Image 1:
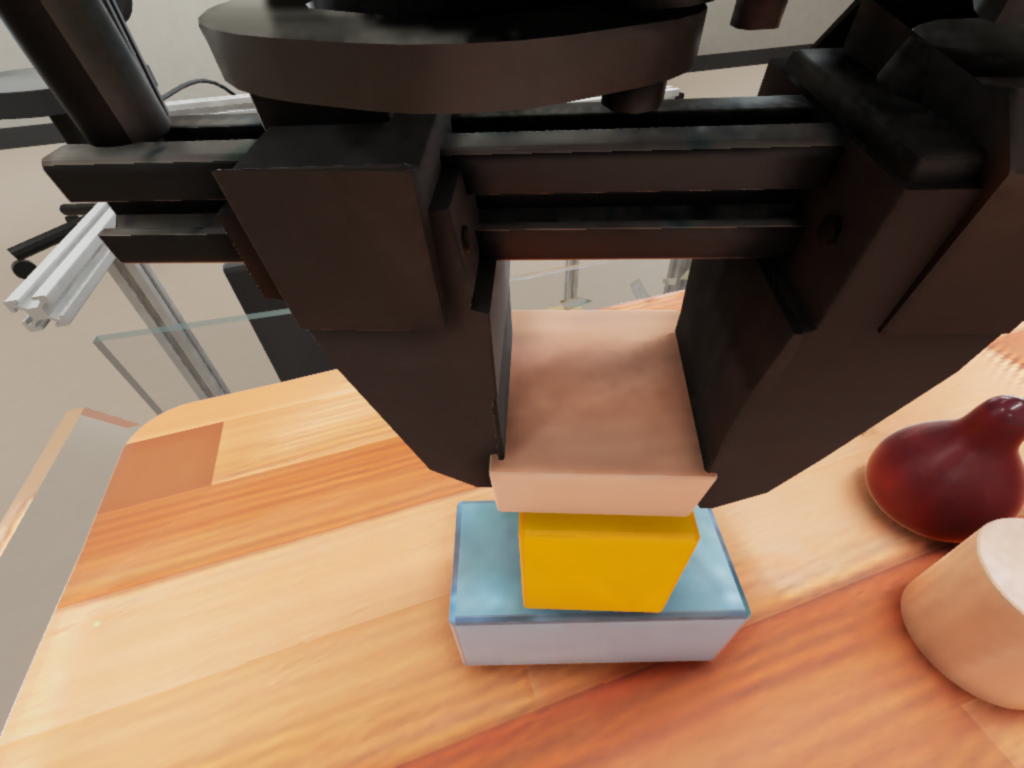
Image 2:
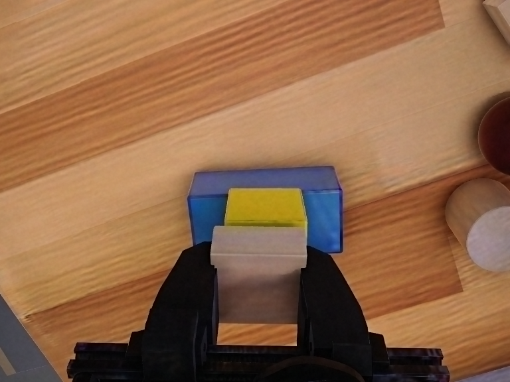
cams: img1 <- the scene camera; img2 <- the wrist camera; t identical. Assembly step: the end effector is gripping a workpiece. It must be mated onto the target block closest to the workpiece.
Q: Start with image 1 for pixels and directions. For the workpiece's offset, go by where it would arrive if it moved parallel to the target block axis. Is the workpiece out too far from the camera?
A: Yes
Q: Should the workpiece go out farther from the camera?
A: No
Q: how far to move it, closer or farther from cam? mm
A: closer, 1.7 mm
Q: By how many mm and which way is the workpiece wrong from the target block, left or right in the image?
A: 2.8 mm left
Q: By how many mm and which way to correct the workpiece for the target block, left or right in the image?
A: 2.8 mm right
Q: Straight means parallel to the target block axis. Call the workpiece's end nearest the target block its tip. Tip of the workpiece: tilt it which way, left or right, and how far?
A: 2° to the right
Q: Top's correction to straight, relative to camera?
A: 11° away from the camera.
